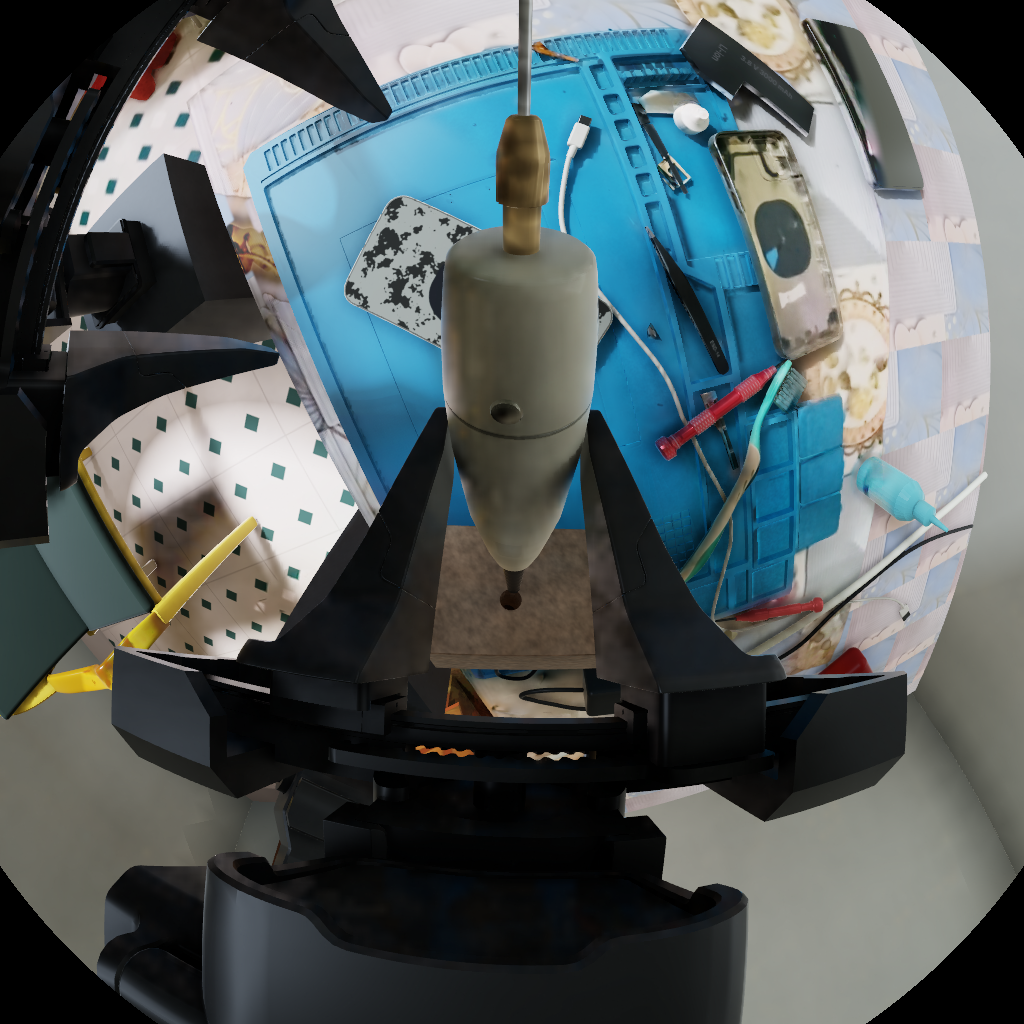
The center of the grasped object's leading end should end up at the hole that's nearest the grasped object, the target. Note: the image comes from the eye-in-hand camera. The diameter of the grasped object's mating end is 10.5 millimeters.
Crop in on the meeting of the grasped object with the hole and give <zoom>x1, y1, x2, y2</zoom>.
<zoom>460, 530, 560, 630</zoom>
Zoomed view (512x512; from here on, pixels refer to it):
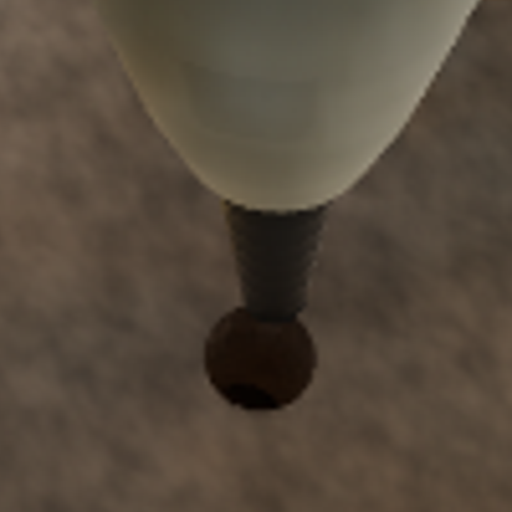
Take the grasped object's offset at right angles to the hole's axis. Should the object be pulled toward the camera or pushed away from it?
pulled
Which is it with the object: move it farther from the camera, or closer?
Move it closer to the camera, 3.8 mm.
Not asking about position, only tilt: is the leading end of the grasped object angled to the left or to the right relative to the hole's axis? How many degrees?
5° right
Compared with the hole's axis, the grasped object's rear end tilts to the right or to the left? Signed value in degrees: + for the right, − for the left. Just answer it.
-5
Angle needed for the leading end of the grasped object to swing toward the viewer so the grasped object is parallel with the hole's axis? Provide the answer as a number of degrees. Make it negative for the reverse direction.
-1
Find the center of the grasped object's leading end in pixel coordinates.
[274, 294]
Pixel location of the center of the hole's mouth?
[259, 357]
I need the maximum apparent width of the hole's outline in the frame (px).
113
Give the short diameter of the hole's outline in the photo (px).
106
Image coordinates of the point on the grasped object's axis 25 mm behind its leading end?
[276, 193]
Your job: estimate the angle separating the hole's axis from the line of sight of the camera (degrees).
17
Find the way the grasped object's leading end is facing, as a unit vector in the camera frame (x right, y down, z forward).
[-0.01, 0.51, 0.86]
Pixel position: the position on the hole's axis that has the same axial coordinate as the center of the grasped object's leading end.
[267, 330]
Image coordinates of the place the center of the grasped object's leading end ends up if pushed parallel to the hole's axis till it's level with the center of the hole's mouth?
[266, 323]
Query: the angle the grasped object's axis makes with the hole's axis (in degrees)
5
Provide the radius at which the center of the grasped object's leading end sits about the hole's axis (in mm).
3.8
